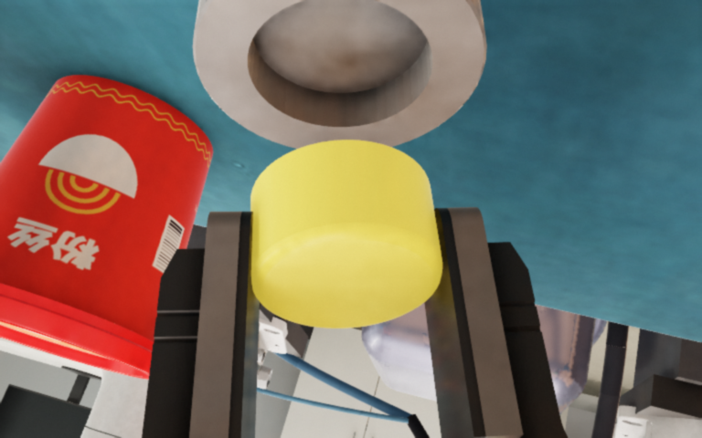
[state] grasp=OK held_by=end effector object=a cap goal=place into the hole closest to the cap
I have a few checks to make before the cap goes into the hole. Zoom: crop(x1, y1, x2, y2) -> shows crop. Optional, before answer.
crop(140, 0, 550, 410)
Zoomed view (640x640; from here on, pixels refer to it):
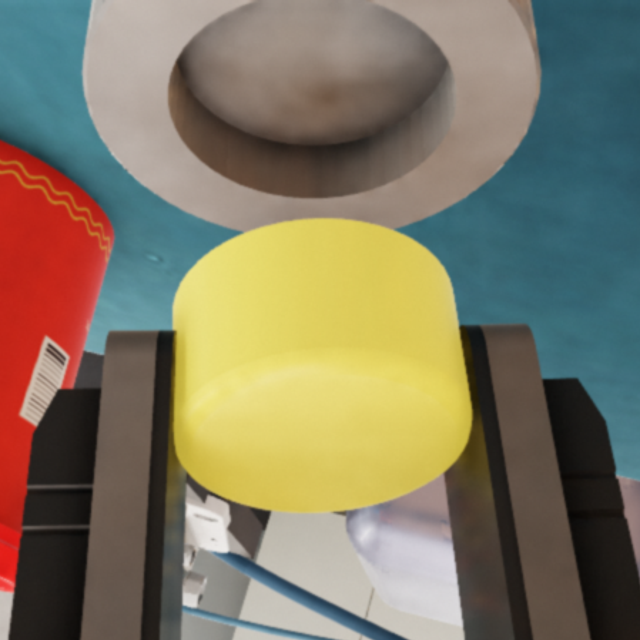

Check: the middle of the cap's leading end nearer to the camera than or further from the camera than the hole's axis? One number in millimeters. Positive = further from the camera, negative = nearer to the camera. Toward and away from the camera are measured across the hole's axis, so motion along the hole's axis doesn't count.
-1.5

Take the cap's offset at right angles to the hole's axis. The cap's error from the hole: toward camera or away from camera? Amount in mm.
Toward camera, 1.5 mm.

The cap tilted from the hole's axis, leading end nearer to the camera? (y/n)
No

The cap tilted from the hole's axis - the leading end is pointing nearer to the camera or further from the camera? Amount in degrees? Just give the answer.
5.3 degrees further
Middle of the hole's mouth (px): (312, 108)
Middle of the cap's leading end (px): (313, 313)
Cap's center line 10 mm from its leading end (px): (319, 388)
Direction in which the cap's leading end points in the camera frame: [-0.07, -0.81, 0.59]
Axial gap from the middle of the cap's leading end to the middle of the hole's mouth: 32.0 mm
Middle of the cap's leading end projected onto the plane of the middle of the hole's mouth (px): (313, 99)
